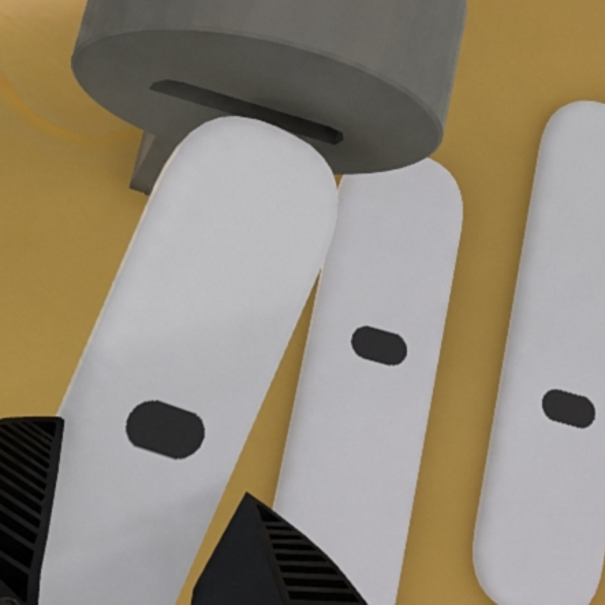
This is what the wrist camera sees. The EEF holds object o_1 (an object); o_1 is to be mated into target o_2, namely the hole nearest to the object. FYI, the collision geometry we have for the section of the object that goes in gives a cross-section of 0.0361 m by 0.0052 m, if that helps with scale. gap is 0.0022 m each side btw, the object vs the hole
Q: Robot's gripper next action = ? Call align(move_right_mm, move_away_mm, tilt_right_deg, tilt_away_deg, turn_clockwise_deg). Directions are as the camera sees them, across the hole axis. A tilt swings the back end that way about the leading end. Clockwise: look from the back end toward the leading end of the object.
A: align(-7.5, 15.5, 10, -12, -19)
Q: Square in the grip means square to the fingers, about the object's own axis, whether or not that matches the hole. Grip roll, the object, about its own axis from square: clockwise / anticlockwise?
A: Clockwise
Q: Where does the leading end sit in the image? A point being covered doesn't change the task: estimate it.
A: (285, 131)
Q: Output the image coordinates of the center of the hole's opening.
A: (249, 111)
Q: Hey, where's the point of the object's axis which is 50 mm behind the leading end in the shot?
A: (178, 379)
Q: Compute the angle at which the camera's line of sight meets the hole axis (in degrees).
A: 71°
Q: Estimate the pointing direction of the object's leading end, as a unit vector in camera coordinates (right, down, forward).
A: [0.39, -0.92, -0.03]
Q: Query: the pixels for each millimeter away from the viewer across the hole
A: 1.7
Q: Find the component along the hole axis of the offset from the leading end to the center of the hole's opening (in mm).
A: 7.8 mm
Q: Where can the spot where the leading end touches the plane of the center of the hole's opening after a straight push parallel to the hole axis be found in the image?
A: (294, 92)
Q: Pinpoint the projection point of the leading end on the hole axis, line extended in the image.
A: (241, 147)
